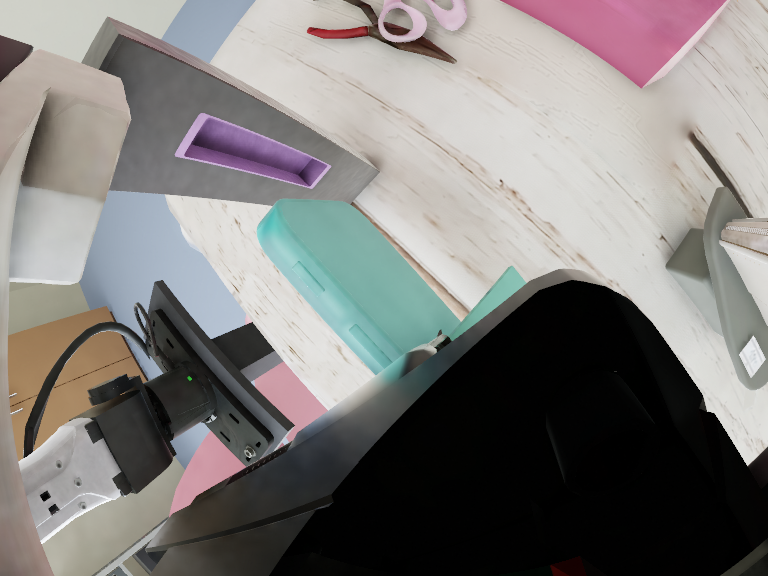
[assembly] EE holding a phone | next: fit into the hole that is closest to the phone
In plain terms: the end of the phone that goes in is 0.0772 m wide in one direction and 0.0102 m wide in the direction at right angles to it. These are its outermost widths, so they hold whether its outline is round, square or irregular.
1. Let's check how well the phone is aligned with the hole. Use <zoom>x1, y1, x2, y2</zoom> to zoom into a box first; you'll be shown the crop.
<zoom>100, 0, 530, 430</zoom>
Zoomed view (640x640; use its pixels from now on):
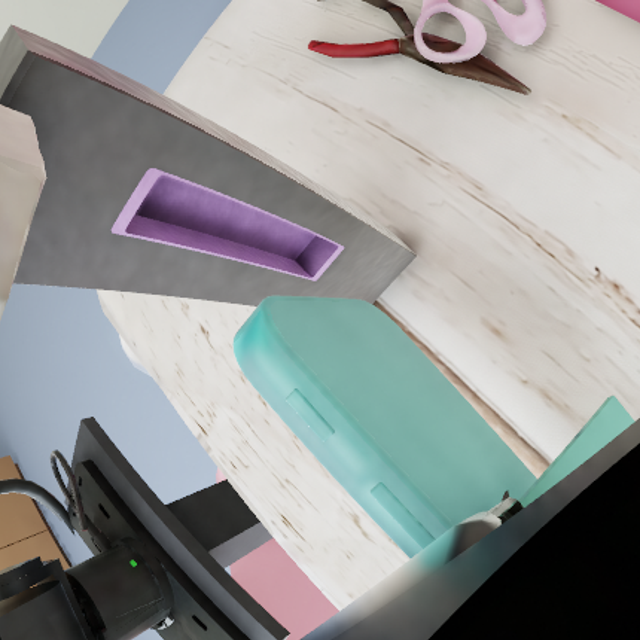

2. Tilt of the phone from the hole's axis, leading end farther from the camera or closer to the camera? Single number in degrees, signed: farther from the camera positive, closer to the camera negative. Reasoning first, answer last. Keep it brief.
If it were straight, the phone would be seen about 66° from end-on
It's seen about 73° from end-on
Its tail end leans 73 - 66 = 7° farther from the camera, so its leading end points closer to the camera
Answer: -7

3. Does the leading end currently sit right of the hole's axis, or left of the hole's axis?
Left

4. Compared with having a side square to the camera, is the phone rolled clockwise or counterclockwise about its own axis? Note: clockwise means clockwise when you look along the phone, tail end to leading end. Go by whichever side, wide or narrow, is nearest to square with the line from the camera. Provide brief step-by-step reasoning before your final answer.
Across its leading end, its midline runs from (300, 325) to (326, 295)
Square to the camera, that would run from (298, 324) to (328, 296)
So it's rolled about 18° counterclockwise
Answer: Counterclockwise

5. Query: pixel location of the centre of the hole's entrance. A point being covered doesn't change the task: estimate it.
(255, 237)

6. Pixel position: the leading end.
(313, 310)

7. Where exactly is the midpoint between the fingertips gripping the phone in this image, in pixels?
(497, 545)

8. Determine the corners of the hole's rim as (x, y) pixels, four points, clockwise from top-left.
(161, 172), (340, 245), (312, 278), (123, 232)

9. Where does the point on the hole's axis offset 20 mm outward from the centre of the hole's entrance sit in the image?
(299, 284)

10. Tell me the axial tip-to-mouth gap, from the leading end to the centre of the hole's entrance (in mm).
27.5

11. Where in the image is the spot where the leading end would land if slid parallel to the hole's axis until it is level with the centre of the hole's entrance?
(252, 243)

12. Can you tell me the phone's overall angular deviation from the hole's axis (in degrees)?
7
